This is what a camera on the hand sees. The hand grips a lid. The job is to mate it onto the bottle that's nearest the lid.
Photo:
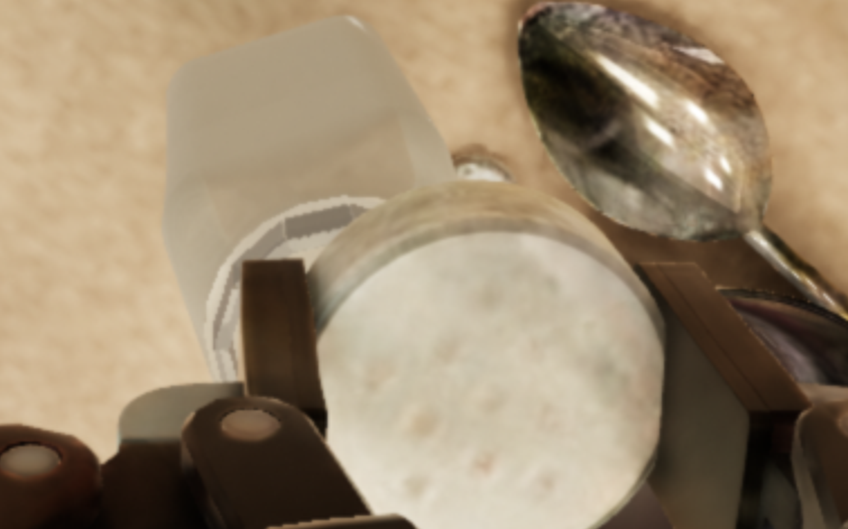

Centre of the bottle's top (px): (348, 352)
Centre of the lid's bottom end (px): (459, 345)
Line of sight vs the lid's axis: 25 deg
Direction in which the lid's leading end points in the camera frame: [-0.01, -0.30, 0.95]
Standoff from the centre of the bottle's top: 23.2 mm
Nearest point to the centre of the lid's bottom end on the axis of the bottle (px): (366, 432)
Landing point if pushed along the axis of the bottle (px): (431, 273)
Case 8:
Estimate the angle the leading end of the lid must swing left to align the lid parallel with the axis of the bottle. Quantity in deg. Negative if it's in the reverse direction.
-1
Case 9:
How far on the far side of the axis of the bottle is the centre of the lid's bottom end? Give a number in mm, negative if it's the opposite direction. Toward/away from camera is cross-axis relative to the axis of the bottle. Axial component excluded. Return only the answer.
-7.4
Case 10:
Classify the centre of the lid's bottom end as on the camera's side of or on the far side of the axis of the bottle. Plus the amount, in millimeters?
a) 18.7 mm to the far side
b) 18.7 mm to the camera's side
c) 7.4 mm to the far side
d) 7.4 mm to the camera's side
d
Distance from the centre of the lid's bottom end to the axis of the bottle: 15.2 mm
